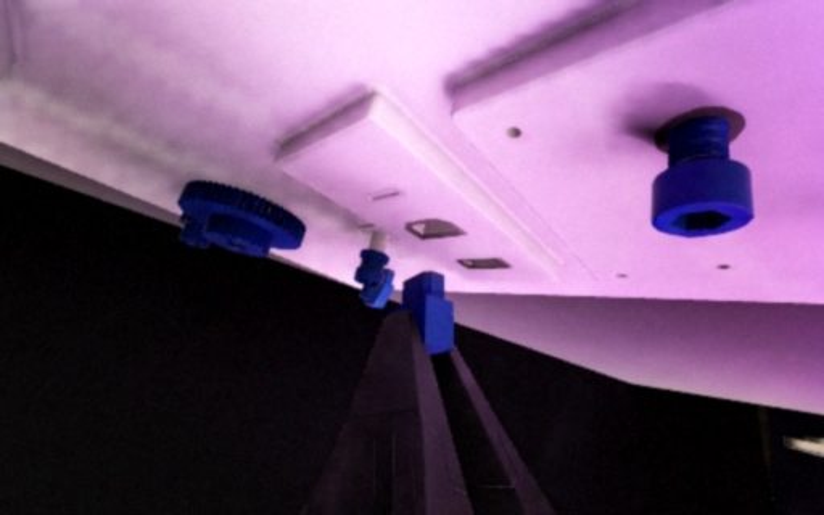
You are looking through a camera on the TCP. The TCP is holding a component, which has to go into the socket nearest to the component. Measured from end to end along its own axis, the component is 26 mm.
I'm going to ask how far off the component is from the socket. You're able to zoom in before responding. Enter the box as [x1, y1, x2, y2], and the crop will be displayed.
[350, 170, 520, 340]
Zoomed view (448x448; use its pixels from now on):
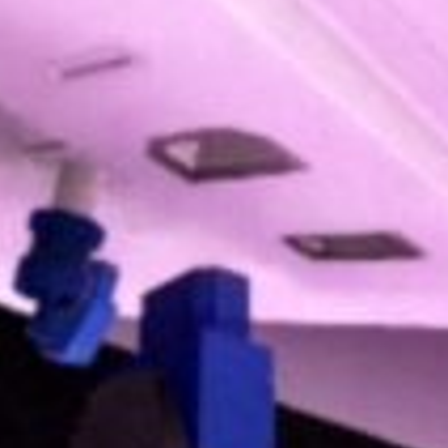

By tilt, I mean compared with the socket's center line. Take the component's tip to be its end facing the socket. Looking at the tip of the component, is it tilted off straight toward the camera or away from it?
Away

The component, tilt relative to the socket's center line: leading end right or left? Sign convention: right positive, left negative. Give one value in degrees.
-10.5

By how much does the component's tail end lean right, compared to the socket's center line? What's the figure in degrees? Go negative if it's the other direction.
10.5

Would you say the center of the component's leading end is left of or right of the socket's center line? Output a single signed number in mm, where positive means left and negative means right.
0

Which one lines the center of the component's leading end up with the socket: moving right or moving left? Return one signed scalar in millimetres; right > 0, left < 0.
0
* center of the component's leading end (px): (190, 287)
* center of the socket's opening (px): (217, 155)
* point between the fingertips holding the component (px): (180, 393)
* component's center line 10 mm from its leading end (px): (188, 356)
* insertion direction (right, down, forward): [0.23, -0.93, 0.29]
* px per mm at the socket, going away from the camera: 2.7
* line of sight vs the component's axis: 66.9°
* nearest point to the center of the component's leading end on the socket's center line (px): (188, 284)
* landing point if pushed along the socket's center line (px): (219, 160)
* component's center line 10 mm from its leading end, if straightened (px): (174, 357)
